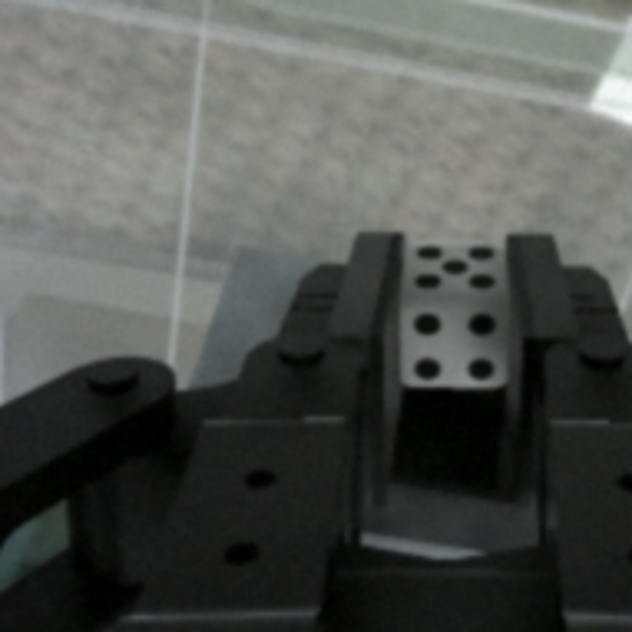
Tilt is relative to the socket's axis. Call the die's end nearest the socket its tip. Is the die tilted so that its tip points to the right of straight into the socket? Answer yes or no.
yes
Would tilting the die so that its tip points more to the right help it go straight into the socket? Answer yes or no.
no
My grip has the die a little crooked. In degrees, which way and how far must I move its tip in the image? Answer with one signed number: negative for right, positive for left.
13°
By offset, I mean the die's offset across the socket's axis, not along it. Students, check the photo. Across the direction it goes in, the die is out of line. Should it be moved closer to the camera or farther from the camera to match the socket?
Closer
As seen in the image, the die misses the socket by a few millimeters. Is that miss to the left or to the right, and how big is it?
To the left, 1.4 mm
